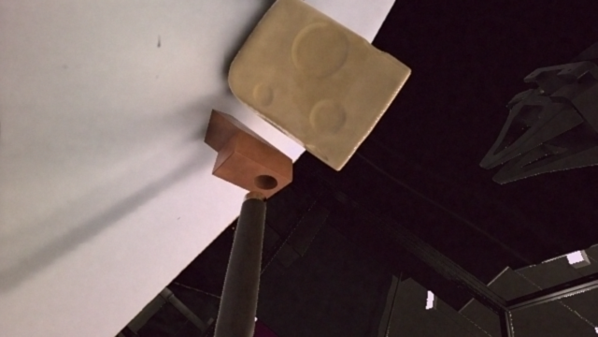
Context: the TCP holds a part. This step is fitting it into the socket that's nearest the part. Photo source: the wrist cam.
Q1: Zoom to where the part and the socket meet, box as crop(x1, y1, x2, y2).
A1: crop(180, 150, 330, 300)
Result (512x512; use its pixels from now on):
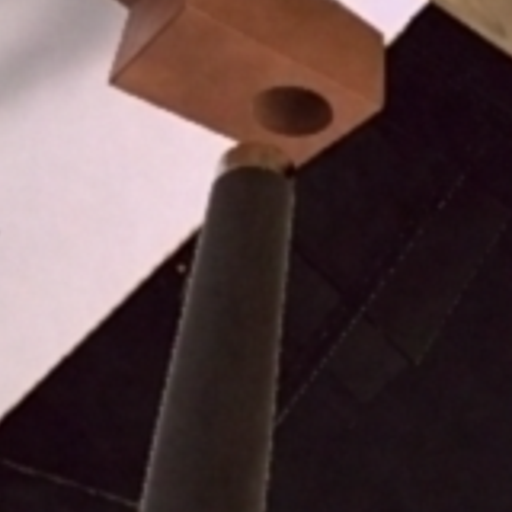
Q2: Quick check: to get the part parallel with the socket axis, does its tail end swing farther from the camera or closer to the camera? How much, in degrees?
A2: farther, 15°
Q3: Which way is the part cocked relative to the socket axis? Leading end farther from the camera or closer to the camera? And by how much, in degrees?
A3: farther, 15°
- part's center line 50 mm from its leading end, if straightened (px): x=225, y=384
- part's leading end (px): x=257, y=167
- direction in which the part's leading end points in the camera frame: [-0.06, -0.59, 0.81]
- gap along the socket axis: 16.8 mm
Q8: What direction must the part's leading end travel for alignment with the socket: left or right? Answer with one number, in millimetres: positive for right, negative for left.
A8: 6.5
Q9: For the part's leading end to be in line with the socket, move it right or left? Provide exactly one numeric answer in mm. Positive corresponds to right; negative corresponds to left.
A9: 6.5
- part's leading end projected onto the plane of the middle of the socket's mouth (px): x=265, y=110
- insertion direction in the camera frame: [0.01, -0.77, 0.64]
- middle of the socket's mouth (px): x=292, y=112
